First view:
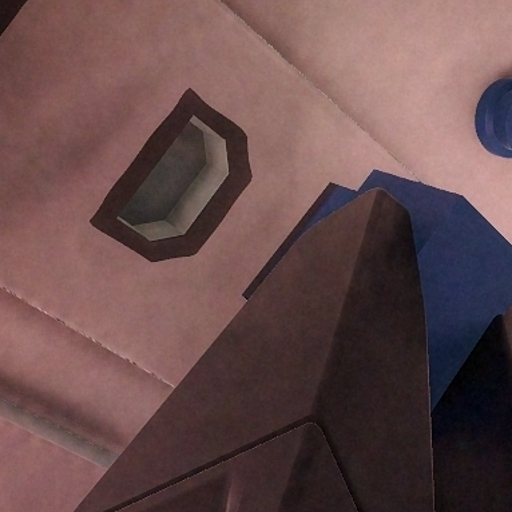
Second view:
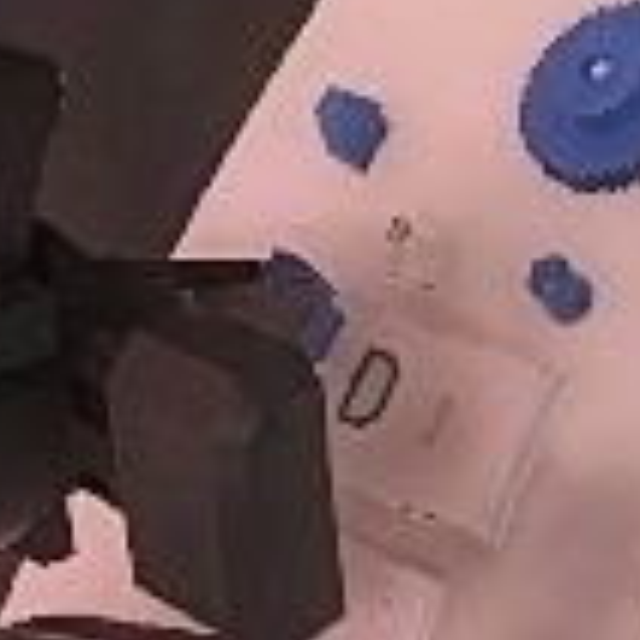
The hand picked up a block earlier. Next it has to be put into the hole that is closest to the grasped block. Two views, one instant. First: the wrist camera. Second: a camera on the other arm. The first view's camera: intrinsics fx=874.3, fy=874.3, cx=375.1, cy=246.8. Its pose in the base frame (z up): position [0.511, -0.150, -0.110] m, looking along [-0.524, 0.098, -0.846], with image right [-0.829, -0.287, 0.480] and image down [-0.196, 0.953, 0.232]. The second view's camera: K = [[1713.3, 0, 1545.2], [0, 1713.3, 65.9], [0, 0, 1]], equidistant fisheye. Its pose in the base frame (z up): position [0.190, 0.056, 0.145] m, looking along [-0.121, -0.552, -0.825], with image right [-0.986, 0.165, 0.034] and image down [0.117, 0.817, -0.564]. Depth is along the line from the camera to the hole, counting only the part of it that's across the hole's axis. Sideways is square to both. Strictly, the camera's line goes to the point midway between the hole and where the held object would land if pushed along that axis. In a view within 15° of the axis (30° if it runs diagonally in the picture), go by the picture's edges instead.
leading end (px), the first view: [310, 257]
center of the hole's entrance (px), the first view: [182, 185]
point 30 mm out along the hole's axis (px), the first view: [258, 230]
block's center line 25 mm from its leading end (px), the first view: [423, 317]
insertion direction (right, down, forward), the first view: [-0.48, -0.23, 0.85]
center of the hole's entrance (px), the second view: [370, 388]
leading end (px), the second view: [324, 337]
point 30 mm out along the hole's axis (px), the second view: [313, 339]
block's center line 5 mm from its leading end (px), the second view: [314, 328]
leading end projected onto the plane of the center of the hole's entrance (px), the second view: [386, 392]
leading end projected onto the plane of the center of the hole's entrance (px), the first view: [217, 204]
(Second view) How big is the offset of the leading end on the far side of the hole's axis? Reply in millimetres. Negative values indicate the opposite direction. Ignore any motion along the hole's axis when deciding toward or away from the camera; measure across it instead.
-5.6
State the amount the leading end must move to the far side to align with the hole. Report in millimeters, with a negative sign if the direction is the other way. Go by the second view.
5.6
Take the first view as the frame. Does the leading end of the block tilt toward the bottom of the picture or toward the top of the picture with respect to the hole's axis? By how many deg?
down, 1°
